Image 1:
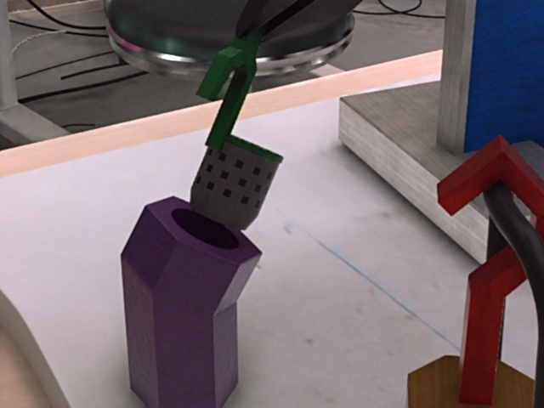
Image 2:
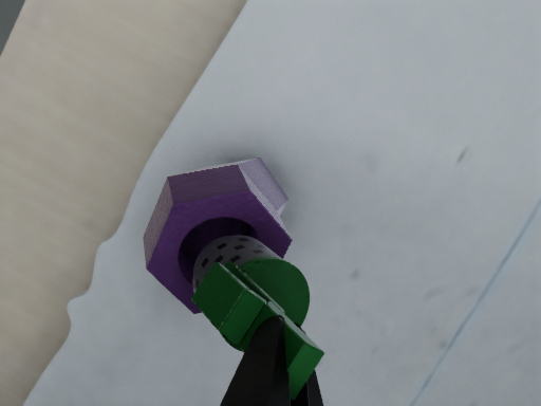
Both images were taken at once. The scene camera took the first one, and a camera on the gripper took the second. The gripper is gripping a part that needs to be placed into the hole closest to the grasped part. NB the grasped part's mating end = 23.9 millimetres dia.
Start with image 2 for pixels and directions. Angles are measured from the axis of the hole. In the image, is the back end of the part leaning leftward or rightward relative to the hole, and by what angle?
Rightward, 13°
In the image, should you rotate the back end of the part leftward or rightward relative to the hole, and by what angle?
Leftward, 13°
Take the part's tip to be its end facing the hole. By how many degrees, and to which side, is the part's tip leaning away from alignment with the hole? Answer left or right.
13 degrees, left
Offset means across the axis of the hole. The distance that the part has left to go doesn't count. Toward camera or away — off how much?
2.0 mm away from the camera.
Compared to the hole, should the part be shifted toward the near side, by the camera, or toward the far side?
Toward the near side, 2.0 mm.
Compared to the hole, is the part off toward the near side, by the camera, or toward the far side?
Toward the far side, 2.0 mm.
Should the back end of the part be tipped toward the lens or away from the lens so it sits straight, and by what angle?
Away from the lens, 7°
